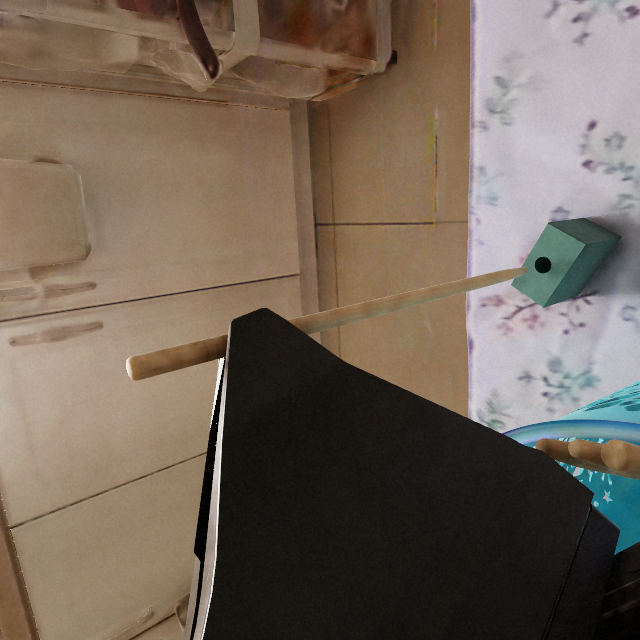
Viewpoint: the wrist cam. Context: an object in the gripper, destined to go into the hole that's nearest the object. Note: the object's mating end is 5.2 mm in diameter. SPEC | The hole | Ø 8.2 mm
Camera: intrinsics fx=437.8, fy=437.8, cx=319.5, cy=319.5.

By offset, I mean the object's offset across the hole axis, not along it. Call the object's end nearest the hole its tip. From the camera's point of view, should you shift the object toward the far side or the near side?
The near side
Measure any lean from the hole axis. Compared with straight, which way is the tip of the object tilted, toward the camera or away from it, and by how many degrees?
Away from the camera, 4.2°
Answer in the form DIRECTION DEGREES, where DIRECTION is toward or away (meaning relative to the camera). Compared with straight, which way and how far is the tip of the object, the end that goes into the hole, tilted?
away 4.2
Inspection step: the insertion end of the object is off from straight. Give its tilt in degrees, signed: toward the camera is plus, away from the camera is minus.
-4.2°
